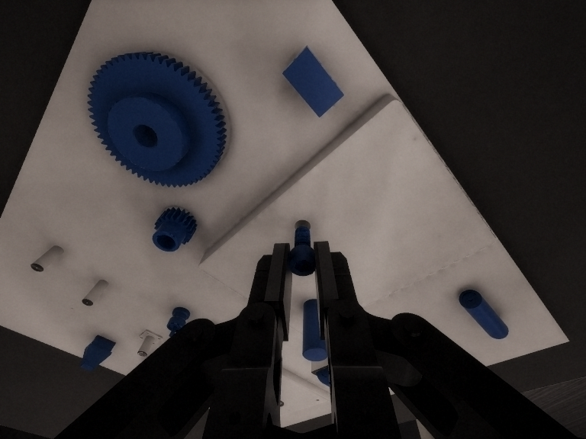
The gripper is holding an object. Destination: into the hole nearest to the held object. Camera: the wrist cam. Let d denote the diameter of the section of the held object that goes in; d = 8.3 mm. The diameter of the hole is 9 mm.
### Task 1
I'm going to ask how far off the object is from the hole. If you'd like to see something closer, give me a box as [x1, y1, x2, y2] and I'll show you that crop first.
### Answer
[240, 200, 340, 300]
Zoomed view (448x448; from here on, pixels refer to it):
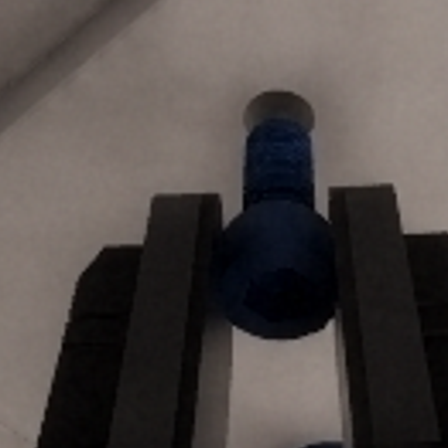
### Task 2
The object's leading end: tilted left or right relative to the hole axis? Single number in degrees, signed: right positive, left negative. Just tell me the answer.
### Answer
-1
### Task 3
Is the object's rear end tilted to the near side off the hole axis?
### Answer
Yes
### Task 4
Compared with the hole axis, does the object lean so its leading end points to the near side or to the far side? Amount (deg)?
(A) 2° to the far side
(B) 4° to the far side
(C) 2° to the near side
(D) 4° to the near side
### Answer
B
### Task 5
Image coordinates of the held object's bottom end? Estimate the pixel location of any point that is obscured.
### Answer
(278, 144)
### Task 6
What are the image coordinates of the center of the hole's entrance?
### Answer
(278, 119)
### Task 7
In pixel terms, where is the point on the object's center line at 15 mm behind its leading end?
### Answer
(277, 217)
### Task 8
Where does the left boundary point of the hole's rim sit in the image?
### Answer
(243, 118)
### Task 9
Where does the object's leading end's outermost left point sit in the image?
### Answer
(244, 143)
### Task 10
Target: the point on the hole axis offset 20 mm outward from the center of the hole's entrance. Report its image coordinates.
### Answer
(275, 223)
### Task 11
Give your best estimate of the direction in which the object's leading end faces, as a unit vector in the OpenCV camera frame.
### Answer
[0.04, -0.51, 0.86]
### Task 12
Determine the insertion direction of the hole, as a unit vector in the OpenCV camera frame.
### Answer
[0.05, -0.58, 0.82]
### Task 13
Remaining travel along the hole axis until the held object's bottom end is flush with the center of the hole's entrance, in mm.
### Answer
6.3 mm
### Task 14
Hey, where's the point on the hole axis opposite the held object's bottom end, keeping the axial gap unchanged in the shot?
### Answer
(277, 149)
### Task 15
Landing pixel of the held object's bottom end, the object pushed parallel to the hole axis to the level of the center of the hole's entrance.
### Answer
(279, 114)
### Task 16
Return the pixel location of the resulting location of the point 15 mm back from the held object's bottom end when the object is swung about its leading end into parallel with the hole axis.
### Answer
(275, 225)
